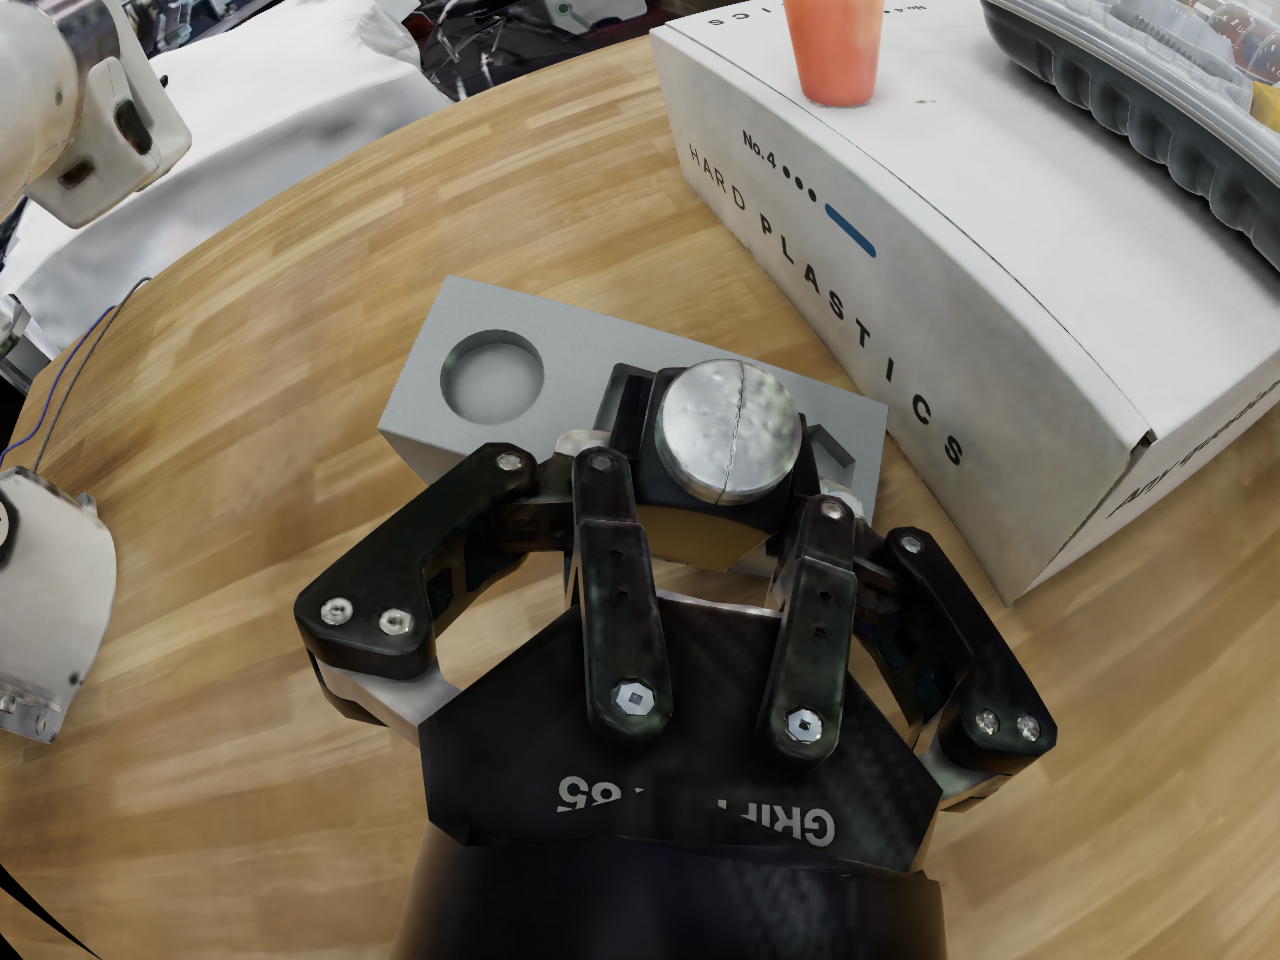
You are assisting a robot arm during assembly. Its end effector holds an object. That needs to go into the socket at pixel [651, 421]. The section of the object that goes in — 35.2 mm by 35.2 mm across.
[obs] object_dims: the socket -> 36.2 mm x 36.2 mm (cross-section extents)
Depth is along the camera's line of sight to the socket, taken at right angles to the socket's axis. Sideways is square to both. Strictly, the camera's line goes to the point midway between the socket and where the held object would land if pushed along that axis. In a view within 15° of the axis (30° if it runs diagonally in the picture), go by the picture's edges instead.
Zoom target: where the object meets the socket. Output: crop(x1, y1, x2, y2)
crop(390, 160, 940, 710)
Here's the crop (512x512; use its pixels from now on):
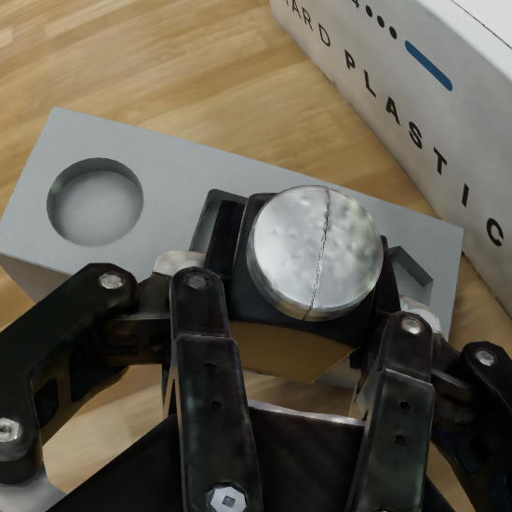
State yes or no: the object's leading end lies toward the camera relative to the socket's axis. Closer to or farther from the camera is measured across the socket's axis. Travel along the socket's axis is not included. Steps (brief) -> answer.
Leading end at x=270, y=322, socket at x=243, y=243
Gap along the axis ≈ 9.0 mm
Pushed straight in, it lands at x=266, y=328
Its miss has a component of 68.5 px toward the camera
Scale that way ≈ 2.71 px/mm
Offset = 68.5 / 2.71 = 25.3 mm
Answer: yes
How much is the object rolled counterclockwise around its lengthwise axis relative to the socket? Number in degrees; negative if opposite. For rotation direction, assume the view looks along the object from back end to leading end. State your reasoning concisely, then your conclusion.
Across its leading end, its midline runs from x=217, y=311 to x=321, y=334
Matched to the socket, that would run from x=218, y=307 to x=321, y=337
So it's rolled about 4° counterclockwise
Answer: 4
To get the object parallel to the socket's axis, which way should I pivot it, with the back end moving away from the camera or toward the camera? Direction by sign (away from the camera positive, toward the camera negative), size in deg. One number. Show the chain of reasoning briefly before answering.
Leading end at x=270, y=322
50 mm back along its center line: x=300, y=272
If it were straight, that would be at x=302, y=275
The difference has a component of 2.4 px away from the camera
At about 3.76 px/mm, that's 2.4 / 3.76 = 0.6 mm
Its back end leans asin(0.6 / 50) = 1° that way, so its leading end points toward the camera
Answer: -1
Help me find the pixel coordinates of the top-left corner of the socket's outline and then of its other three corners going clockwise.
x=209, y=186, x=303, y=214, x=279, y=305, x=180, y=275
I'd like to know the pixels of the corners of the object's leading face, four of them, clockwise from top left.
x=228, y=262, x=329, y=285, x=313, y=385, x=206, y=362
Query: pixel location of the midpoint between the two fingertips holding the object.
x=297, y=241
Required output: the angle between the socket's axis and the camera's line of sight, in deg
22°
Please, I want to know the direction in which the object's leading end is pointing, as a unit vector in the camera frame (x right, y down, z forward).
[-0.09, 0.29, 0.95]
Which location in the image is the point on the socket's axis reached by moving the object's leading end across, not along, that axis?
x=246, y=234
